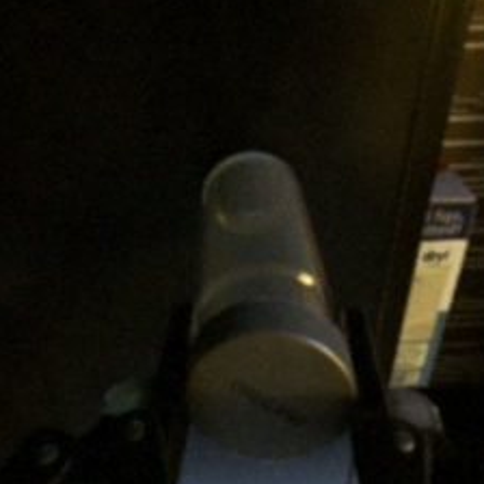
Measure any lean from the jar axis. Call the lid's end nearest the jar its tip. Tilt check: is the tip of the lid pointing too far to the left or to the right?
right

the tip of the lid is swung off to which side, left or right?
right

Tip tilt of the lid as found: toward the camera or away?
As found, the tip is tilted 9° away from the camera.

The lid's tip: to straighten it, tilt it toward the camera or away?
Toward, by 9°.

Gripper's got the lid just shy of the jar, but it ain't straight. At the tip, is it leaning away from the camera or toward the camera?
Away
